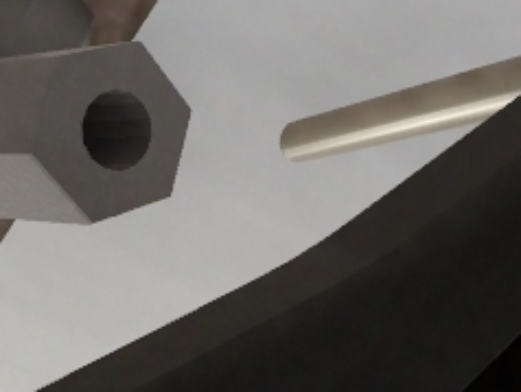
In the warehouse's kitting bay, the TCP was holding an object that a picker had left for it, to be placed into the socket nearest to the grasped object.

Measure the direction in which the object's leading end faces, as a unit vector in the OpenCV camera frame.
[-0.64, 0.18, 0.75]

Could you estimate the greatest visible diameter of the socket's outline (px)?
80 px

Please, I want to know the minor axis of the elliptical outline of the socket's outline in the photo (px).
69 px

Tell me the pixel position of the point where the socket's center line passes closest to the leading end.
[267, 125]

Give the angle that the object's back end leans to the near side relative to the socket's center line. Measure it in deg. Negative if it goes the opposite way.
11

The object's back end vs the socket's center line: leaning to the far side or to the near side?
near side

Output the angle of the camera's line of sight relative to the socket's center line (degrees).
34°

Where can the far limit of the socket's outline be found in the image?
[152, 129]

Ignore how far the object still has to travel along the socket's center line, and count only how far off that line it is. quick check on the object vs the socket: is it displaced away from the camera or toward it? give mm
away from the camera, 3.7 mm

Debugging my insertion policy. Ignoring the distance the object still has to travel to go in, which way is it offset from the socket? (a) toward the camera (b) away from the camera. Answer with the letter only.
b

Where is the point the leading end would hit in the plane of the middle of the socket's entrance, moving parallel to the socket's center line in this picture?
[143, 145]

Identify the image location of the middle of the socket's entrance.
[117, 130]

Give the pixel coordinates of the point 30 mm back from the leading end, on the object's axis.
[490, 92]

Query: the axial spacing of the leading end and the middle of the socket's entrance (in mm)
26.6 mm

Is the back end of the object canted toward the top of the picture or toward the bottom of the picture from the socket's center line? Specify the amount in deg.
up, 8°

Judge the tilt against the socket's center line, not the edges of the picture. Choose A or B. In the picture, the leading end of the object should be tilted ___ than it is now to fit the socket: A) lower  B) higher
B

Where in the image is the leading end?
[293, 143]
